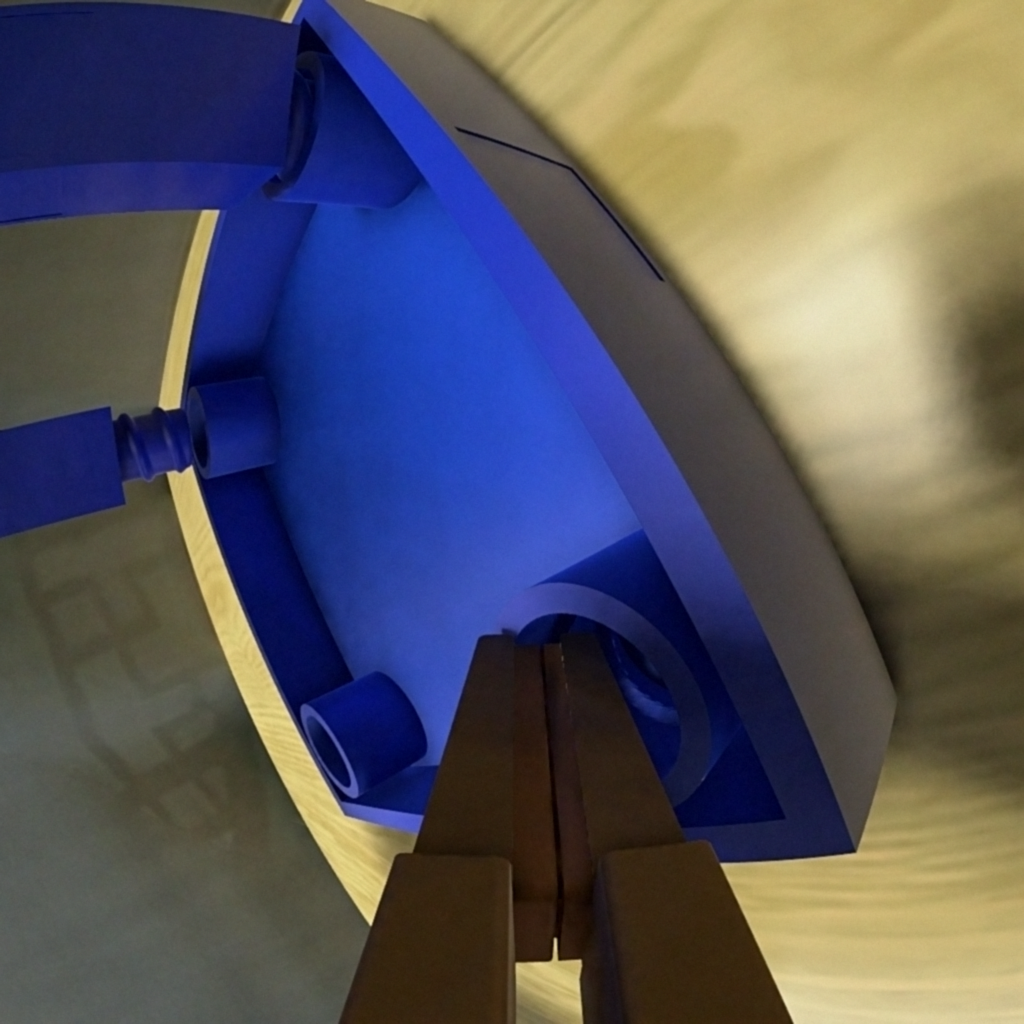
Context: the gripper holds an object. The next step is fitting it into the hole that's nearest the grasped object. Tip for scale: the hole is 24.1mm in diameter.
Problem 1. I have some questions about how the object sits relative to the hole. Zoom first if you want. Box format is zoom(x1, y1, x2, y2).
zoom(0, 310, 280, 590)
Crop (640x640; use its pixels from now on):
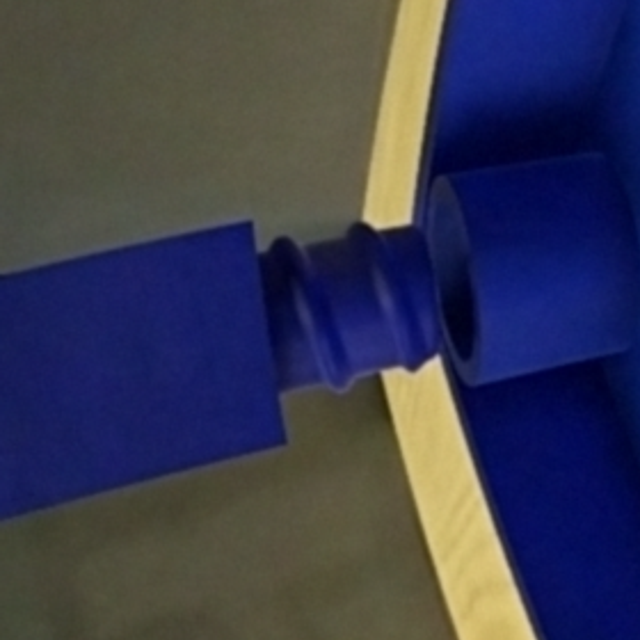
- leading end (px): (426, 291)
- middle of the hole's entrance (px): (452, 281)
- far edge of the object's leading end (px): (416, 293)
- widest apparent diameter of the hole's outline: 165 px
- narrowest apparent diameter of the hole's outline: 34 px
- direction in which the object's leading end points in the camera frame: [0.71, -0.22, 0.67]
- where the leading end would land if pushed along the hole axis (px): (455, 285)
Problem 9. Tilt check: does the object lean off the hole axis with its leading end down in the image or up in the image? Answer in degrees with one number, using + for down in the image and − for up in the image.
1
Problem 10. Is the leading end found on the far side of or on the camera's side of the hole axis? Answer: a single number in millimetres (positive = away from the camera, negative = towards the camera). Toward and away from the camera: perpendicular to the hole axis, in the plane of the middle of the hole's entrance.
-1.8
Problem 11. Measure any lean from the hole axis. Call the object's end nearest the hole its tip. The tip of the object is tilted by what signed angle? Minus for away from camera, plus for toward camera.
+2°
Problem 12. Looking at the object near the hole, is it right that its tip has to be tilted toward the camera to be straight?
No
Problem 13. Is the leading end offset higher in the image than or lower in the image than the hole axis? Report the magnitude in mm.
0.7 mm lower
